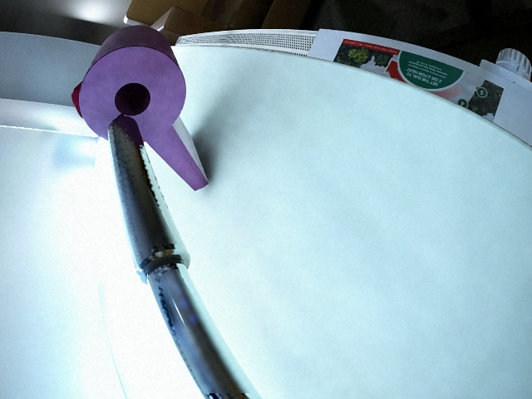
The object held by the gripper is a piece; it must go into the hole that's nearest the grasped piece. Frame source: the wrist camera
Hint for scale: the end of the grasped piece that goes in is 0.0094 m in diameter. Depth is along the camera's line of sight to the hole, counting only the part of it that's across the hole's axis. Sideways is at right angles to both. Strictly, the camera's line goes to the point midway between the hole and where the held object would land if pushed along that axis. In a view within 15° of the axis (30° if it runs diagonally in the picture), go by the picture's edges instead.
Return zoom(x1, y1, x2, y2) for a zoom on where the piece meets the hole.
zoom(30, 50, 170, 190)
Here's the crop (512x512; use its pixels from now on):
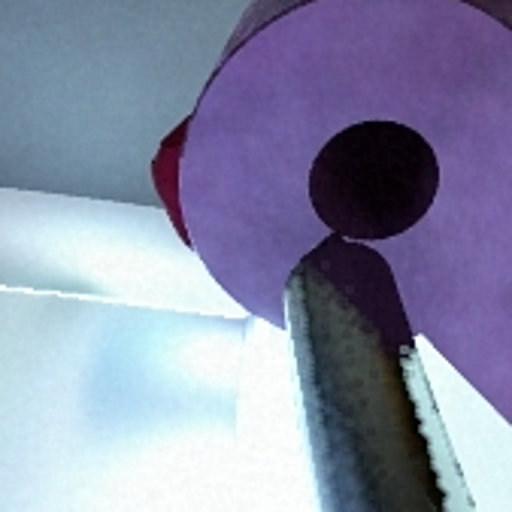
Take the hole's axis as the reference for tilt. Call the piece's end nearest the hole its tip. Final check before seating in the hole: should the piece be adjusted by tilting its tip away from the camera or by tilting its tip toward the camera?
It should be adjusted by tilting its tip 6° toward the camera.
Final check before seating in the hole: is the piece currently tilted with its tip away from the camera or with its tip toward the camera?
It is tilted with its tip 6° away from the camera.
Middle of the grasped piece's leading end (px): (329,239)
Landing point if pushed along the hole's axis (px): (333,192)
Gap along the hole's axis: 9.6 mm
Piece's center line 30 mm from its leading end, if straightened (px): (324,466)
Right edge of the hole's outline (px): (439,181)
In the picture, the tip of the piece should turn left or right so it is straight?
right
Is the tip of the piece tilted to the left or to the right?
The tip is tilted to the left.
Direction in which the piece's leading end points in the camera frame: [-0.54, -0.65, 0.53]
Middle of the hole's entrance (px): (373,182)
